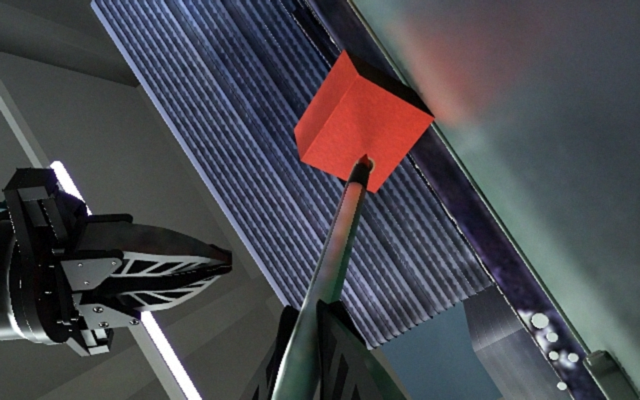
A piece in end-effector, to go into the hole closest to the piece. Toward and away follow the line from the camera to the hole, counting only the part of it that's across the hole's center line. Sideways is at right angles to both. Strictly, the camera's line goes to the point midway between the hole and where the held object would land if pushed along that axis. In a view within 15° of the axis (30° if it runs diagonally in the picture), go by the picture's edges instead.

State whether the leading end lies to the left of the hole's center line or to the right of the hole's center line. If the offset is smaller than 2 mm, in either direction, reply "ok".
Right
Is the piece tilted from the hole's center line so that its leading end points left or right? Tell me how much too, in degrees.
Right, 13 deg
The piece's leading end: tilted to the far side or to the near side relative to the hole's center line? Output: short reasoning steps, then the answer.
Leading end at (366, 154)
50 mm back along its center line: (355, 188)
If it were straight, that would be at (389, 207)
The difference has a component of 24.8 px to the near side
At about 1.54 px/mm, that's 24.8 / 1.54 = 16.1 mm
Its rear end leans asin(16.1 / 50) = 19° that way, so its leading end points to the far side
=> Far side
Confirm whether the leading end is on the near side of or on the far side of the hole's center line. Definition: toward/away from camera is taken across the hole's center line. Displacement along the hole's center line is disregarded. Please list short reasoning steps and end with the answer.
Leading end at (366, 154), hole at (364, 166)
Gap along the axis ≈ 1.1 mm
Pushed straight in, it lands at (365, 153)
Its miss has a component of 11.6 px to the near side
Scale that way ≈ 1.36 px/mm
Offset = 11.6 / 1.36 = 8.5 mm
=> Near side
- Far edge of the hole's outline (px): (367, 173)
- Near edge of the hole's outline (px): (361, 159)
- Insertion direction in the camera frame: [-0.15, -0.61, 0.78]
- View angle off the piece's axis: 20 deg
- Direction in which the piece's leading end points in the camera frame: [0.19, -0.43, 0.88]
